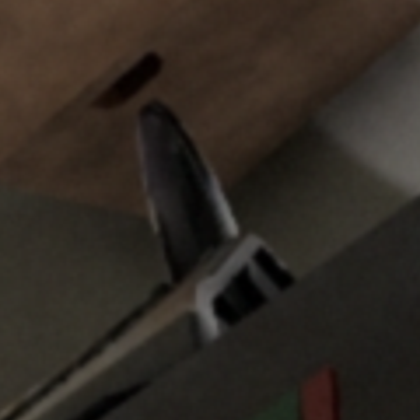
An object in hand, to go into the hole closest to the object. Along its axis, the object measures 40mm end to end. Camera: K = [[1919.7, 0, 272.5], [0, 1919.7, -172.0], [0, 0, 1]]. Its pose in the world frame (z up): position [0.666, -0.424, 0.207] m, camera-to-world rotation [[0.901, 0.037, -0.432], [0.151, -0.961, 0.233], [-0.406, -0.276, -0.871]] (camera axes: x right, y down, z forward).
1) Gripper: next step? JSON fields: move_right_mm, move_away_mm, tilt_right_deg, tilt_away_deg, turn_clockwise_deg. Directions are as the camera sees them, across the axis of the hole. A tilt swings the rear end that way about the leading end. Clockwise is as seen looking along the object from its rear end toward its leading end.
{"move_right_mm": -0.8, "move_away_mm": -3.1, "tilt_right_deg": 11, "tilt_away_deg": 12, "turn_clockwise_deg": 0}

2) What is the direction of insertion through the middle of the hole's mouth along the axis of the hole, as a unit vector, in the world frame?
[-0.71, 0.70, 0.00]

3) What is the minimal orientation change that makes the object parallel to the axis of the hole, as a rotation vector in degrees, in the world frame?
[10, 10, 7]

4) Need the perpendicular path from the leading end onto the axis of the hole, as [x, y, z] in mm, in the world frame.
[0.1, 0.1, 3.2]

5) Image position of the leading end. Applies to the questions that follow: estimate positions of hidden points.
(157, 110)

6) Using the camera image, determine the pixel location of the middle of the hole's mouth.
(130, 83)

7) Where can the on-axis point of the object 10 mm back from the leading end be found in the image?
(186, 191)

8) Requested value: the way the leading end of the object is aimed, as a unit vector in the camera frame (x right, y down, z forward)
[-0.32, -0.69, 0.65]

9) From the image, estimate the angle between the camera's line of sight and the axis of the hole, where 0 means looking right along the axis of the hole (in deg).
66

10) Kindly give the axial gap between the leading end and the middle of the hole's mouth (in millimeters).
2.7

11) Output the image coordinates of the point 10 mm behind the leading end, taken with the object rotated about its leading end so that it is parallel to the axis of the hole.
(209, 189)

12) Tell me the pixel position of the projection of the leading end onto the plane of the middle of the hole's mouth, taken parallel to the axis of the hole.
(143, 89)

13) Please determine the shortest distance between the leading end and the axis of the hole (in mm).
3.2
